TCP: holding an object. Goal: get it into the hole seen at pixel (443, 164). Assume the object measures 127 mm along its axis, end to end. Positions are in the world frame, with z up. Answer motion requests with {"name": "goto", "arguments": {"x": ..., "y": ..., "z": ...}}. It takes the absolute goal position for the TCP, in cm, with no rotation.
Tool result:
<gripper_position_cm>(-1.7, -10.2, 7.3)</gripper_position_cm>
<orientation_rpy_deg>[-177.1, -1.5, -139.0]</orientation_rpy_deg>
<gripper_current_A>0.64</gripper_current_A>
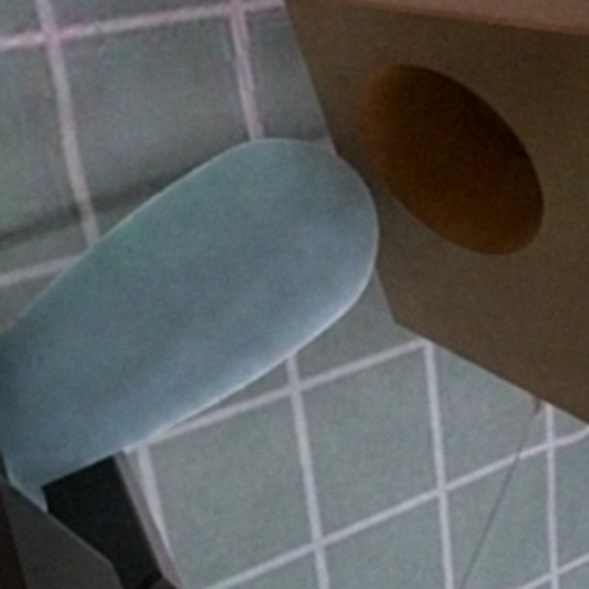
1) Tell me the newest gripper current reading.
0.64 A
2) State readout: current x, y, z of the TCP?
(-1.7, -10.2, 7.3)
